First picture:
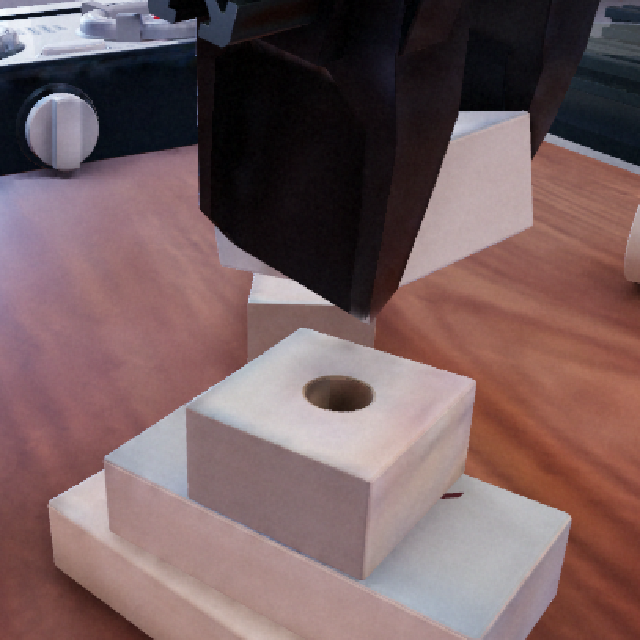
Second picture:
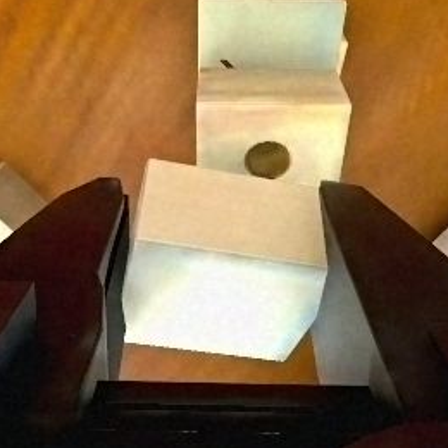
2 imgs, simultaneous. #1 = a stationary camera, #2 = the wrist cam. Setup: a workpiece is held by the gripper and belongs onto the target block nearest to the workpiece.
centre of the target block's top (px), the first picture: (331, 392)
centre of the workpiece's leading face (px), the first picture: (371, 247)
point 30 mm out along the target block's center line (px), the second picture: (285, 277)
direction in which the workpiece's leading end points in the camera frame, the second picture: [0.01, -0.65, 0.76]
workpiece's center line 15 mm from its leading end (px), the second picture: (220, 307)
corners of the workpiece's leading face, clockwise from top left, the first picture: (218, 266), (366, 209), (535, 227), (377, 299)
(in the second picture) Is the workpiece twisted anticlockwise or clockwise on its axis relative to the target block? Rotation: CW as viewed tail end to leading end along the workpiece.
clockwise
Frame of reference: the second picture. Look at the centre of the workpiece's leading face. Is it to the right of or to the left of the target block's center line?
left
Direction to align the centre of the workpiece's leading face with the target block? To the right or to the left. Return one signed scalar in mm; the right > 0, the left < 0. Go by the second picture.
+10.0
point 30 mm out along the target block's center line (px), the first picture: (343, 185)
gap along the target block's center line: 18.2 mm
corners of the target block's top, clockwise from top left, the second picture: (195, 102), (353, 103), (334, 217), (196, 216)
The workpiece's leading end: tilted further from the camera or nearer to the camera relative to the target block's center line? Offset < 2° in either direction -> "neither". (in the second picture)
nearer
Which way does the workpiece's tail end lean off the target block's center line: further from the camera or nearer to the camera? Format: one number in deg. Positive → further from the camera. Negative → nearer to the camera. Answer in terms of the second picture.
+10
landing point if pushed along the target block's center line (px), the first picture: (362, 362)
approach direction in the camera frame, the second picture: [0.01, -0.51, 0.86]
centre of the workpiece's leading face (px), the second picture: (221, 228)
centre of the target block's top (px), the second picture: (269, 164)
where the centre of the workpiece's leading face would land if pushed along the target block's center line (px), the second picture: (221, 166)
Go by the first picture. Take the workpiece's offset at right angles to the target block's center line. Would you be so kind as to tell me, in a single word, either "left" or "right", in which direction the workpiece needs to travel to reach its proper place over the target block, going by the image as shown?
left
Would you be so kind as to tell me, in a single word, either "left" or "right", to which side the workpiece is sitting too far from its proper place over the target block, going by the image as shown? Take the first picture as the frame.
right
